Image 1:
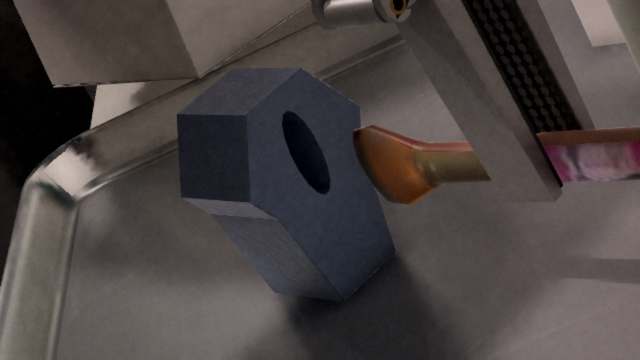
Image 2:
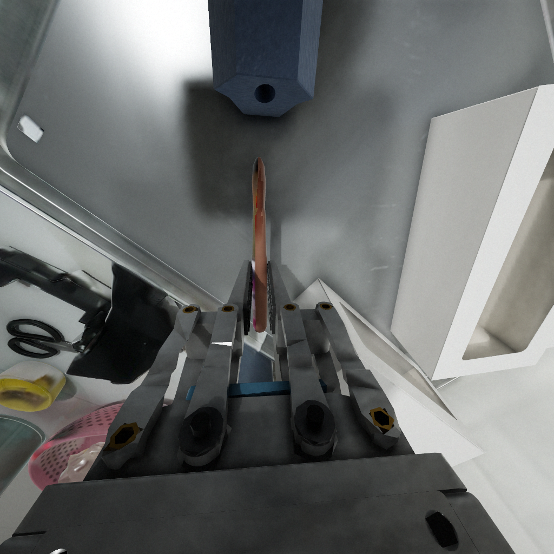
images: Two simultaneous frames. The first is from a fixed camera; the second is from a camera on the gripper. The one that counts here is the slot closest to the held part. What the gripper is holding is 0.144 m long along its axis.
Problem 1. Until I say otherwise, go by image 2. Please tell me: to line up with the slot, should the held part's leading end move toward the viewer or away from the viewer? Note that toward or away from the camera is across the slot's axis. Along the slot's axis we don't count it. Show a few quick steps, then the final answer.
Image 2: leading end at (258, 158), slot at (264, 94)
Image 1: leading end at (365, 166), slot at (306, 153)
Let g be the gap along the axis, d the offset away from image 2's camera, and s the offset to the right in image 2
s ≈ -3.5 mm
In image 2 it looks 33.6 mm out along the axis: 0.97 g + 0.25 d = 33.6
In image 1 it looks 3.9 mm across the axis (down is positive): 0.78 d - 0.62 s = 3.9
Solving: g = 34.1 mm, d = 2.2 mm
Final answer: Toward

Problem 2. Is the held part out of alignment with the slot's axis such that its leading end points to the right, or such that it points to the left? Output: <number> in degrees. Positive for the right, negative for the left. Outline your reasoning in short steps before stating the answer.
Leading end at (258, 158)
50 mm back along its center line: (259, 230)
If it were straight, that would be at (258, 229)
The difference has a component of 1.3 px to the right
At about 1.26 px/mm, that's 1.3 / 1.26 = 1.0 mm
Its back end leans asin(1.0 / 50) = 1° that way, so its leading end points to the left
Final answer: -1

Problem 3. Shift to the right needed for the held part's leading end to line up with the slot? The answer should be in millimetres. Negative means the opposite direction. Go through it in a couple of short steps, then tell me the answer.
Leading end at (258, 158), slot at (264, 94)
Gap along the axis ≈ 34.1 mm
Pushed straight in, it lands at (259, 95)
Its miss has a component of 5.8 px to the left
Scale that way ≈ 1.63 px/mm
Offset = 5.8 / 1.63 = 3.6 mm
Final answer: 3.6

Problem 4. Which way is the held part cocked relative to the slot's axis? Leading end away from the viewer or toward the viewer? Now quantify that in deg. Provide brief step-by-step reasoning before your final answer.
If it were straight, the held part would be seen about 87° from end-on
It's seen about 84° from end-on
Its back end leans 87 - 84 = 3° toward the viewer, so its leading end points away from the viewer
Final answer: Away, 3°
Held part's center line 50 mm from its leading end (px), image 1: (463, 162)
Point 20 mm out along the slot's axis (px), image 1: (342, 154)
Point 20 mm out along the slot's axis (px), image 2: (264, 133)
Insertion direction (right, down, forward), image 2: [0.05, -0.89, -0.45]
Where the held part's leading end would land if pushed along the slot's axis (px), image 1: (302, 164)

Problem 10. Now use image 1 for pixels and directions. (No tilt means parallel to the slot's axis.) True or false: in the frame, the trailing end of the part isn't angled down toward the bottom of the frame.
True

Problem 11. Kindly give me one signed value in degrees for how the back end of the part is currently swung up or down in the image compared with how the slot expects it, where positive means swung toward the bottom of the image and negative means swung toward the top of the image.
-4°
